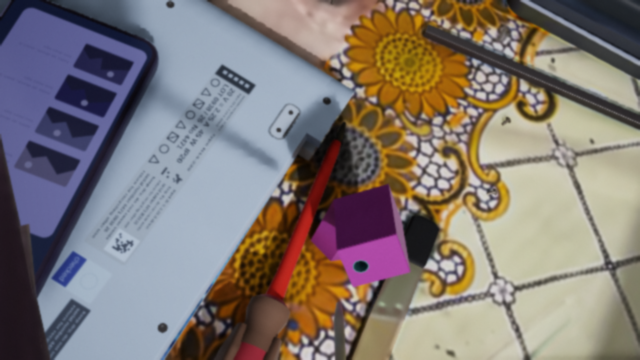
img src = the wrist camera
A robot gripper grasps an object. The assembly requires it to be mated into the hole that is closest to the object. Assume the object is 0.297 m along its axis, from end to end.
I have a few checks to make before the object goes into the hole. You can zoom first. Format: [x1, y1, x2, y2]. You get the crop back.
[270, 190, 440, 360]
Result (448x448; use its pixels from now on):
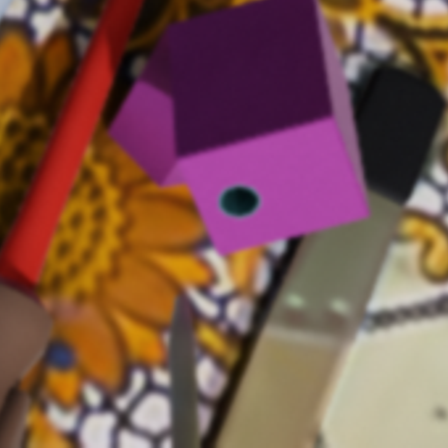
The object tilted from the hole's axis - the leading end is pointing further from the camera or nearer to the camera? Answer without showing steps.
Further
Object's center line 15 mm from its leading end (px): (182, 357)
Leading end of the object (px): (181, 295)
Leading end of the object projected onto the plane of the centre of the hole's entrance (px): (175, 204)
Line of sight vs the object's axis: 34°
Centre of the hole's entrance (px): (239, 201)
